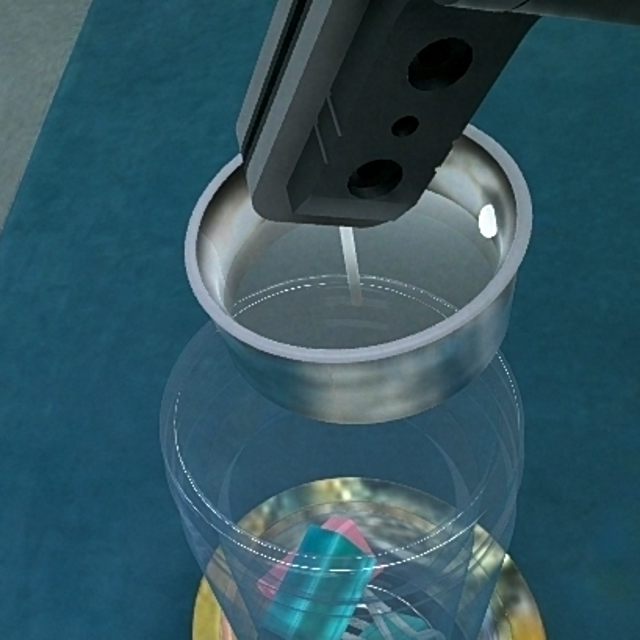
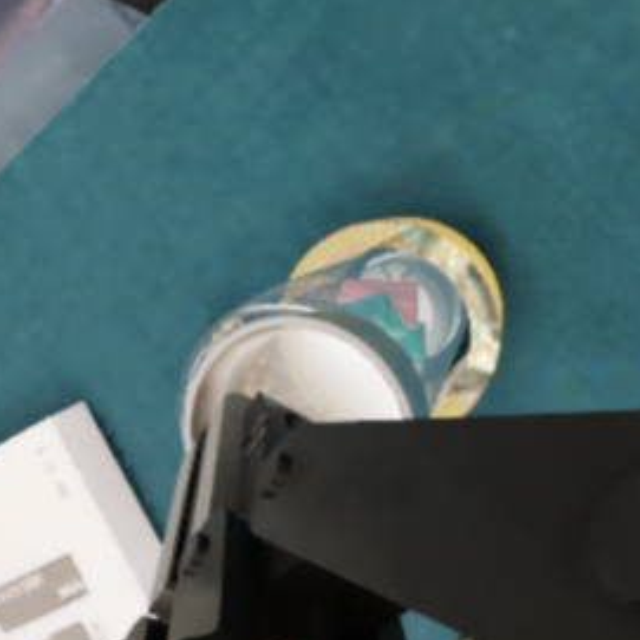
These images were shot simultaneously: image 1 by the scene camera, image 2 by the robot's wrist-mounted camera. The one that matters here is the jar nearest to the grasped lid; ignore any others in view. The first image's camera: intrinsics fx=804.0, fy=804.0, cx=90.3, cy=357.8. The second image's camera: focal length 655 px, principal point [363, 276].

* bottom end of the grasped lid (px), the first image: [357, 304]
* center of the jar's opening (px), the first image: [328, 405]
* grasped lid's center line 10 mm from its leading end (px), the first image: [352, 268]
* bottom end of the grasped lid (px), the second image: [328, 411]
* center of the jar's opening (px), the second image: [286, 419]
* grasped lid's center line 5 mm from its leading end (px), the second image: [321, 417]
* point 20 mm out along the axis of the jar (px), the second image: [255, 447]
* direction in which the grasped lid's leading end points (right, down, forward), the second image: [0.28, -0.07, 0.96]
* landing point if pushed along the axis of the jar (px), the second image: [340, 399]
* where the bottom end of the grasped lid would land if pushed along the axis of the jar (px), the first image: [358, 336]

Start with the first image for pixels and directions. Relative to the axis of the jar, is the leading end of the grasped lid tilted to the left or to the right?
right

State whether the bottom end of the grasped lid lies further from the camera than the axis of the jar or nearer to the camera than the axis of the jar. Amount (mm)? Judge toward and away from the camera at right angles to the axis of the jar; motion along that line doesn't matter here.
14.4 mm further

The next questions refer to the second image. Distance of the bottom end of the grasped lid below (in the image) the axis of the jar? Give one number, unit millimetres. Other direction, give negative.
-6.3

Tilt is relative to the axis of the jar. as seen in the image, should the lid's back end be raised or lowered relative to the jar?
it should be lowered.

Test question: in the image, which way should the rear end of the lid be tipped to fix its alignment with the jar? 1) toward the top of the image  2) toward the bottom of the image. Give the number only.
2
